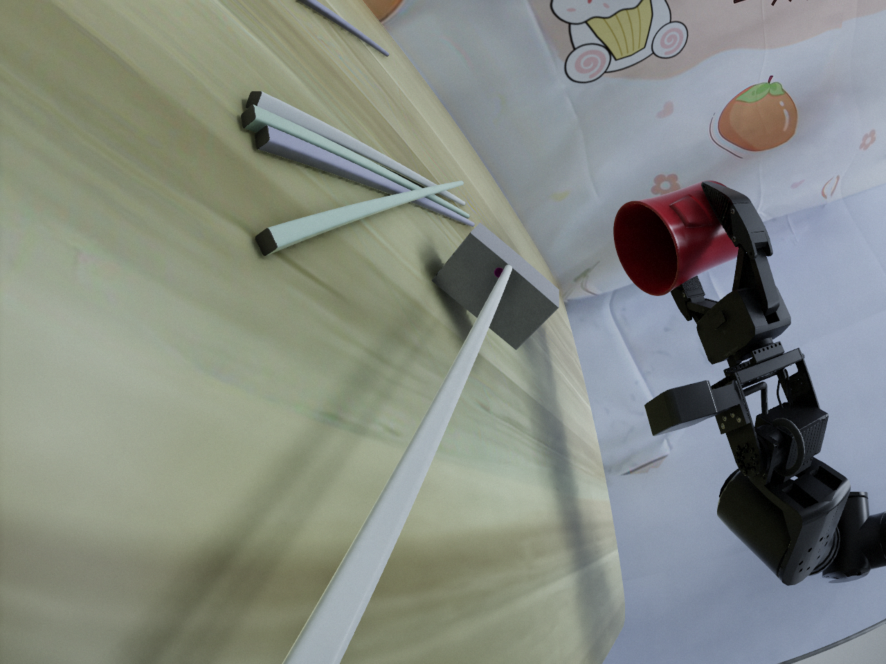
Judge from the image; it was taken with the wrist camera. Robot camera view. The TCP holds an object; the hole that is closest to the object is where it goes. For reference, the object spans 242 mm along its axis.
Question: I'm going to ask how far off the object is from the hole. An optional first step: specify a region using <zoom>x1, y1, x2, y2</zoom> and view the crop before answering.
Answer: <zoom>460, 220, 560, 320</zoom>
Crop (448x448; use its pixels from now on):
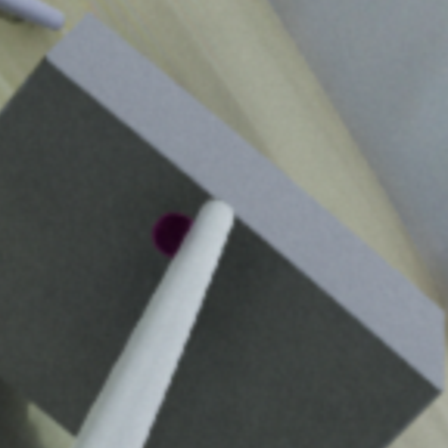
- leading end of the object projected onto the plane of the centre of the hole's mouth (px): (223, 200)

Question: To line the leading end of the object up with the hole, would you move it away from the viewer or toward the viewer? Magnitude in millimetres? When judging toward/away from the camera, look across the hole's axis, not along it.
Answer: 6.7 mm away

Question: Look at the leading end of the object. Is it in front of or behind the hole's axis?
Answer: in front
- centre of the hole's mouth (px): (175, 235)
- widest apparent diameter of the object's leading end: 34 px
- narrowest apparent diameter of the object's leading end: 31 px
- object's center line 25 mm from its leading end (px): (188, 275)
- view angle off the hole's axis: 18°
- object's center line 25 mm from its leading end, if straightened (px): (192, 277)
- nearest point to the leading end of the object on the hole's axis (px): (169, 249)
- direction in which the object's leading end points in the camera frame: [0.27, -0.41, 0.87]

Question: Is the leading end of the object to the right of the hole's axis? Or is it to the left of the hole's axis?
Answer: right

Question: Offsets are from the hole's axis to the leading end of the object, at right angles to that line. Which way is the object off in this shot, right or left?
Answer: It's off to the right.
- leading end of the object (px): (217, 213)
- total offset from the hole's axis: 7.6 mm
